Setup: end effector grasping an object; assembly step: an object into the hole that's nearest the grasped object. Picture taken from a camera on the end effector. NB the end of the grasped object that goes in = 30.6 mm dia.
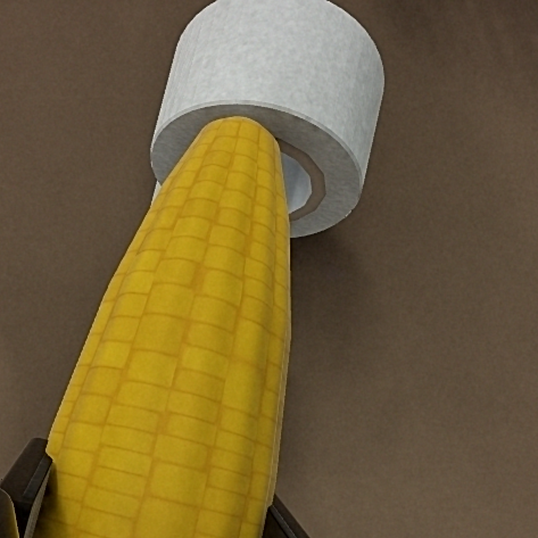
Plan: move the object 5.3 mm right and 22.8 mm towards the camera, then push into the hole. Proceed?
No. That move goes the wrong way. Shift the object 5.3 mm right and 22.8 mm away from the camera. Then push it straight in.

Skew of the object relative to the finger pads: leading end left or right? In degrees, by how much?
0°
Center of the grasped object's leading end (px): (242, 134)
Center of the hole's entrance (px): (252, 183)
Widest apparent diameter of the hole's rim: 118 px
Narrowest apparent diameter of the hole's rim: 72 px
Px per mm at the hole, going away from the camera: 2.2
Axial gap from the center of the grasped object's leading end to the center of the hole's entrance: 3.6 mm
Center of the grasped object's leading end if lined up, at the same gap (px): (249, 195)
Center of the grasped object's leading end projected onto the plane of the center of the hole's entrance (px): (245, 120)
